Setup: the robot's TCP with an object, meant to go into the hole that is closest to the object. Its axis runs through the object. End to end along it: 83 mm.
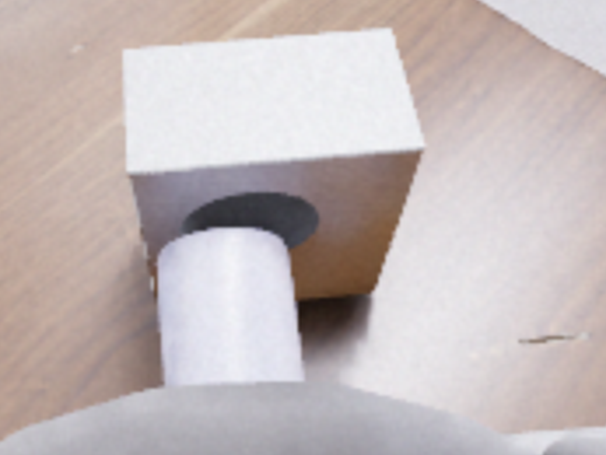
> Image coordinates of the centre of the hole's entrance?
(249, 228)
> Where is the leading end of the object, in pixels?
(221, 252)
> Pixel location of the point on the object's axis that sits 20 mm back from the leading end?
(228, 321)
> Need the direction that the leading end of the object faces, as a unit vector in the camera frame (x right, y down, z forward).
[-0.09, -0.90, 0.42]
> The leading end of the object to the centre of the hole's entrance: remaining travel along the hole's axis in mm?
4 mm
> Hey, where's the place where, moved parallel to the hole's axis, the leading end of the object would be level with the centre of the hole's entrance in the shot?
(220, 239)
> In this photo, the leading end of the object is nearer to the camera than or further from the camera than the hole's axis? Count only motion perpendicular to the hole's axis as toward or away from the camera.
further
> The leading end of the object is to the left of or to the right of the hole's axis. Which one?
left
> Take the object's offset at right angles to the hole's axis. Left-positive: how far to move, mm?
-8 mm
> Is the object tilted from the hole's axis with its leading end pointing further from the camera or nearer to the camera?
nearer
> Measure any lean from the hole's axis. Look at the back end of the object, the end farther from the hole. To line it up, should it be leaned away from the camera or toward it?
Toward it
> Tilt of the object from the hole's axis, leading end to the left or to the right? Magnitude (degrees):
right, 0.5°
